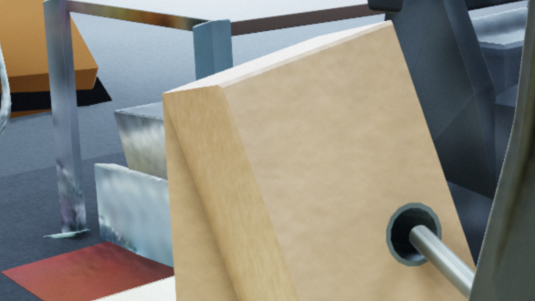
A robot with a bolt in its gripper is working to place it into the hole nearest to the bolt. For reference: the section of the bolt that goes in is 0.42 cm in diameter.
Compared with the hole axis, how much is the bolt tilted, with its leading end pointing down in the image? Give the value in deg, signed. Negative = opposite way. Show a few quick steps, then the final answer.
Leading end at (416, 233)
20 mm back along its center line: (463, 279)
If it were straight, that would be at (472, 241)
The difference has a component of 38.5 px down in the image
At about 5.8 px/mm, that's 38.5 / 5.8 = 6.6 mm
Its tail end leans asin(6.6 / 20) = 19° that way, so its leading end points up in the image
=> -19
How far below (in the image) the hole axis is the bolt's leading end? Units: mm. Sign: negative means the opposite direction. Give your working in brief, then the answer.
Leading end at (416, 233), hole at (414, 234)
Gap along the axis ≈ 1.1 mm
Pushed straight in, it lands at (414, 232)
Its miss has a component of 1.4 px up in the image
Scale that way ≈ 5.27 px/mm
Offset = 1.4 / 5.27 = 0.3 mm
=> -0.3
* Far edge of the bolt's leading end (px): (426, 234)
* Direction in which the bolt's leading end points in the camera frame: [-0.42, -0.27, 0.87]
